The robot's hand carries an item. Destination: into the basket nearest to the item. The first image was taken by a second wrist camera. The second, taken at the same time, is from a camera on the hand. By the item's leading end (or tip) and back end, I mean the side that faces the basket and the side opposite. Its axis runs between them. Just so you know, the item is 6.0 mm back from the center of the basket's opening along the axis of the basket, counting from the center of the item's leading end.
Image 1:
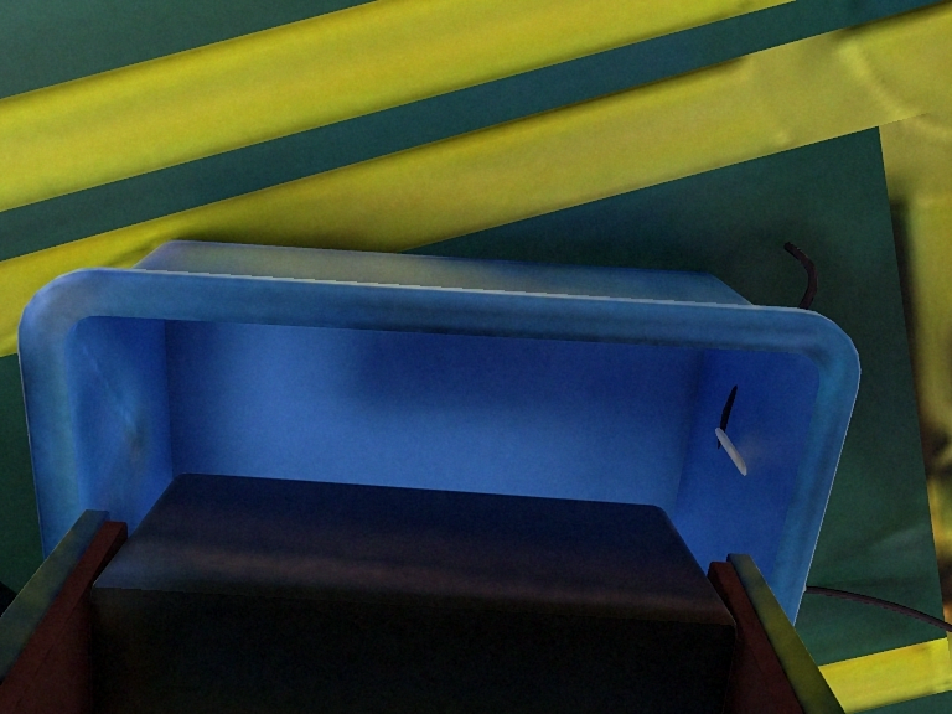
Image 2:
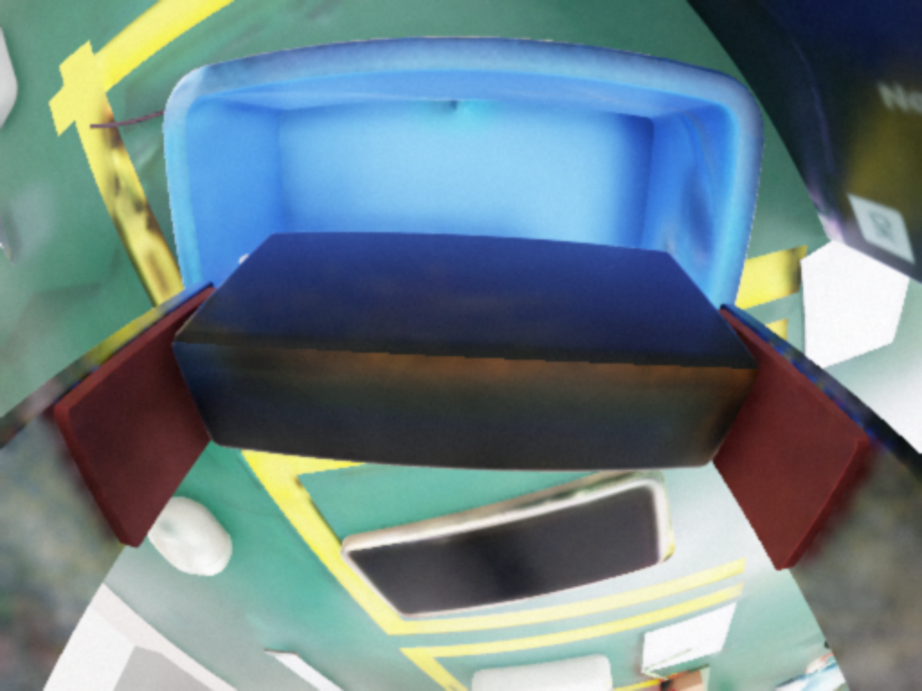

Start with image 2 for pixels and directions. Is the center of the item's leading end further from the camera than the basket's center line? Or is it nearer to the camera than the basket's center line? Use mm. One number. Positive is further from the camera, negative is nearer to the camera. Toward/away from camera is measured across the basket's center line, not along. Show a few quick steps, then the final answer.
Image 2: leading end at (468, 281), basket at (449, 257)
Image 1: leading end at (419, 544), basket at (442, 543)
Let g be the gap along the axis, d the offset away from image 2's camera, and s the offset to the right in image 2
s ≈ 5.1 mm
In image 2 it looks 4.0 mm out along the axis: 0.28 g + 0.96 d - 0.09 s = 4.0
In image 1 it looks 0.0 mm out along the axis: 0.57 g - 0.8 d - 0.22 s = 0.0
Solving: g = 6.0 mm, d = 2.9 mm
=> 2.9
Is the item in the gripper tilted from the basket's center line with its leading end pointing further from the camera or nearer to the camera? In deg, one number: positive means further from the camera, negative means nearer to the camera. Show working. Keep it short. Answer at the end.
If it were straight, the item would be seen about 19° from end-on
It's seen about 27° from end-on
Its back end leans 27 - 19 = 8° further from the camera, so its leading end points nearer to the camera
=> -8
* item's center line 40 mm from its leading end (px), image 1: (417, 672)
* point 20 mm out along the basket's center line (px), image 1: (446, 610)
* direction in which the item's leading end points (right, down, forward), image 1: [-0.05, -0.24, 0.97]
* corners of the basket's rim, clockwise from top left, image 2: (179, 96), (747, 104), (683, 420), (226, 398)
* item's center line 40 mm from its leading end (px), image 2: (465, 412)
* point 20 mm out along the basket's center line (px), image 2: (441, 286)
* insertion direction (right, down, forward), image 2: [0.05, -0.45, 0.89]
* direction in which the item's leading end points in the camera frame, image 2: [0.03, -0.58, 0.81]
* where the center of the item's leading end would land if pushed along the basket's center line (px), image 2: (469, 273)
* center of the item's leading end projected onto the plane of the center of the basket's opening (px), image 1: (419, 526)
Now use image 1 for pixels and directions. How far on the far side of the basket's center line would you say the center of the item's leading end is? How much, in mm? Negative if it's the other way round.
-4.0
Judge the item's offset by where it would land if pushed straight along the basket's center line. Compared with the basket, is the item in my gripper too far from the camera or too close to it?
It's too close to the camera.
